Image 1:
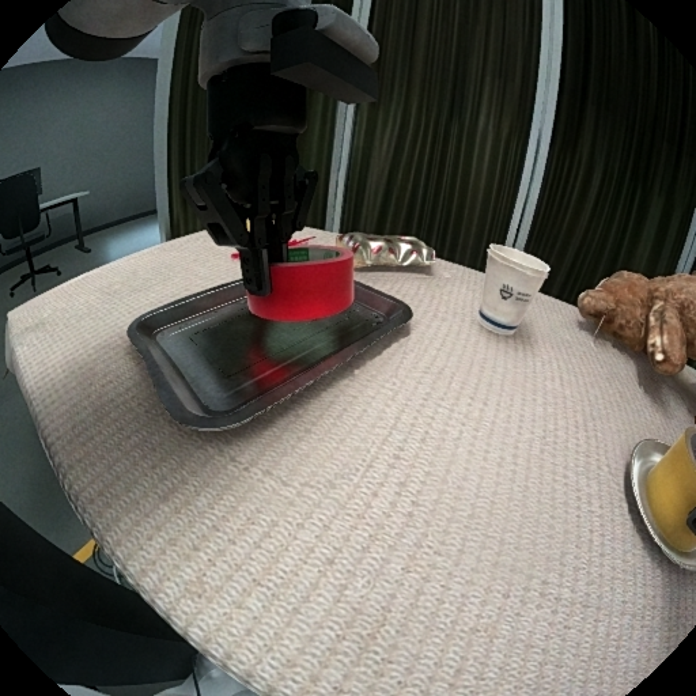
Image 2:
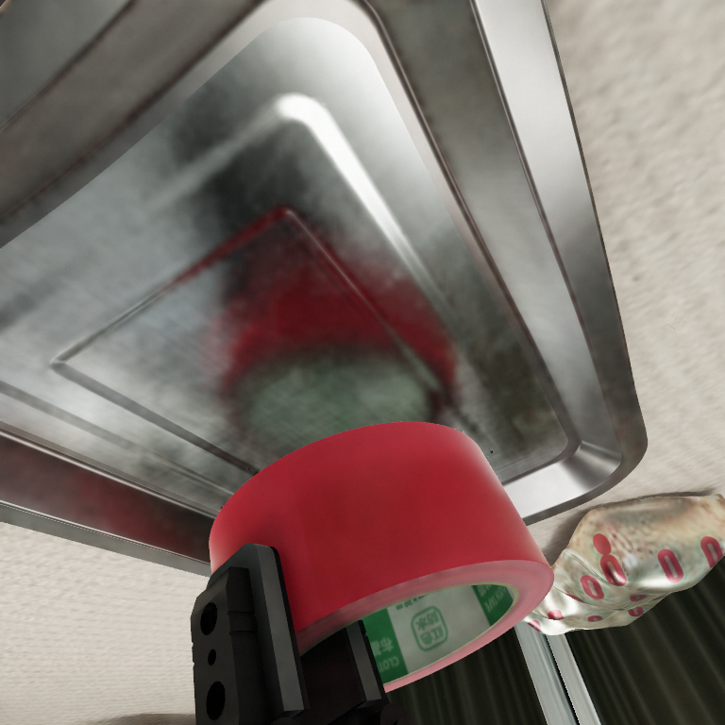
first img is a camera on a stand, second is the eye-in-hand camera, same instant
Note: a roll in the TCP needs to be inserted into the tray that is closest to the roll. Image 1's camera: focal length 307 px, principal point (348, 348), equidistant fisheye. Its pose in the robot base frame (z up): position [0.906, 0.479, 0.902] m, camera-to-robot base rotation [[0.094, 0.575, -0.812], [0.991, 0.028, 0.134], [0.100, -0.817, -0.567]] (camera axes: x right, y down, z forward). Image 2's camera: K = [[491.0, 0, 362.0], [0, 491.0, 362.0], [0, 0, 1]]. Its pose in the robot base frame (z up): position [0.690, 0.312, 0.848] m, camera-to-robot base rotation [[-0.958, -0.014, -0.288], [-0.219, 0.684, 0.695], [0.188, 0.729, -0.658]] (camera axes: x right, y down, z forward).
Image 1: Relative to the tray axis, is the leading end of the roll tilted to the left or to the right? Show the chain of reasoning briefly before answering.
Leading end at (300, 299)
30 mm back along its center line: (298, 269)
If it were straight, that would be at (301, 269)
The difference has a component of 2.8 px to the left
At about 1.09 px/mm, that's 2.8 / 1.09 = 2.6 mm
Its back end leans asin(2.6 / 30) = 5° that way, so its leading end points to the right
Answer: right

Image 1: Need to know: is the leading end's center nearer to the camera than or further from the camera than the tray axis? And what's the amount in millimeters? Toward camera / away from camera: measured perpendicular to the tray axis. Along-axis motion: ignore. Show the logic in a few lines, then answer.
Image 1: leading end at (300, 299), tray at (272, 313)
Image 2: leading end at (356, 517), tray at (334, 452)
Let g be the gap along the axis, d the offset away from image 1's camera, and s the offset to the right in image 1
s ≈ 26.6 mm
In image 1 it looks 13.2 mm out along the axis: 0.88 g + 0.48 d - 0.03 s = 13.2
In image 2 it looks 3.9 mm across the axis (right is positive): 0.98 d - 0.2 s = 3.9
Solving: g = 10.8 mm, d = 9.4 mm
Answer: 9.4 mm further

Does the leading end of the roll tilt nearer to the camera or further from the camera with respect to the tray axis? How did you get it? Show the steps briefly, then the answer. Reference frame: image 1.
If it were straight, the roll would be seen about 64° from end-on
It's seen about 70° from end-on
Its back end leans 70 - 64 = 6° further from the camera, so its leading end points nearer to the camera
Answer: nearer
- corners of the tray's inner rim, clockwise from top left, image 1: (132, 323), (305, 264), (412, 310), (205, 429)
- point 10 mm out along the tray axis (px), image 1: (272, 304)
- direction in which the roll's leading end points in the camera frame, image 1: [0.00, 0.87, 0.50]
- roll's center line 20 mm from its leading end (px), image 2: (374, 570)
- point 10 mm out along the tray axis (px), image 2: (339, 479)
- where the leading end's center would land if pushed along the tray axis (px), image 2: (351, 490)
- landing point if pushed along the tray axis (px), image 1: (300, 309)

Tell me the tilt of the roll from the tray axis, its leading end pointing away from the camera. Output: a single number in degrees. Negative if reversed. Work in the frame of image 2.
4

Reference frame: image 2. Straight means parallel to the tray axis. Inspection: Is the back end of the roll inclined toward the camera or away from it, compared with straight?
The back end is inclined 4° toward the camera.

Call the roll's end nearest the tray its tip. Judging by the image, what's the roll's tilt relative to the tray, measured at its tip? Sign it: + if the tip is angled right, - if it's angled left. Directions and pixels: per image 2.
-7°

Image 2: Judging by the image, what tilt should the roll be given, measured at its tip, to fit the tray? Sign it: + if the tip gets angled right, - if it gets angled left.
7°
